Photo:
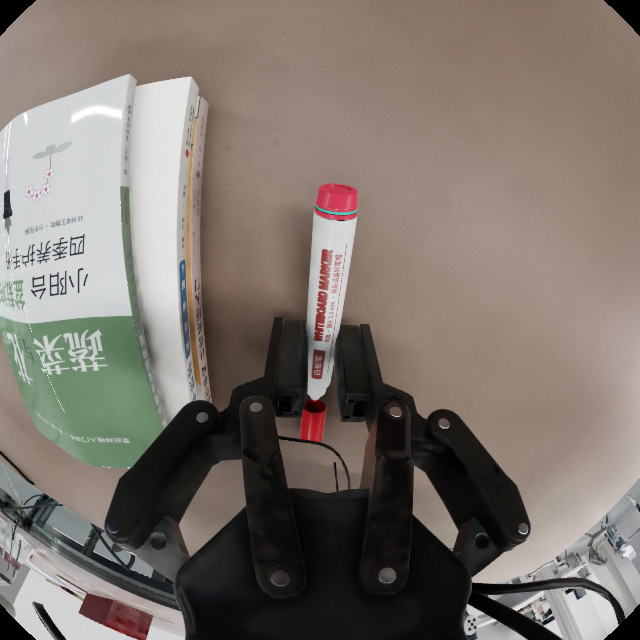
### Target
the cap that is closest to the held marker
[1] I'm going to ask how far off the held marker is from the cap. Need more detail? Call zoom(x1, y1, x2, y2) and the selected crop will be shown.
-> zoom(270, 350, 370, 450)
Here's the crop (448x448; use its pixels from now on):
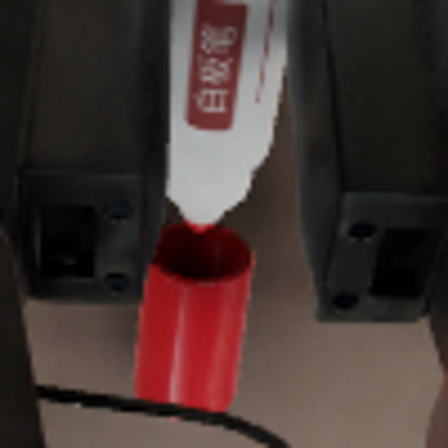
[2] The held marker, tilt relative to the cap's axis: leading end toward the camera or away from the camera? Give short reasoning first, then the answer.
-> If it were straight, the held marker would be seen about 54° from end-on
It's seen about 32° from end-on
Its tail end leans 54 - 32 = 22° toward the camera, so its leading end points away from the camera
Answer: Away
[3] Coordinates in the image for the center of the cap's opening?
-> [199, 252]
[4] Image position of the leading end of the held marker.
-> [199, 228]
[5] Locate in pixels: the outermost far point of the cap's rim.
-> [202, 225]
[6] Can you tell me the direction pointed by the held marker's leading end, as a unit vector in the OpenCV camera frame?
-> [-0.08, 0.74, 0.67]
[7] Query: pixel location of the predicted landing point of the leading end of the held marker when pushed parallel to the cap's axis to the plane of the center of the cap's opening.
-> [196, 254]
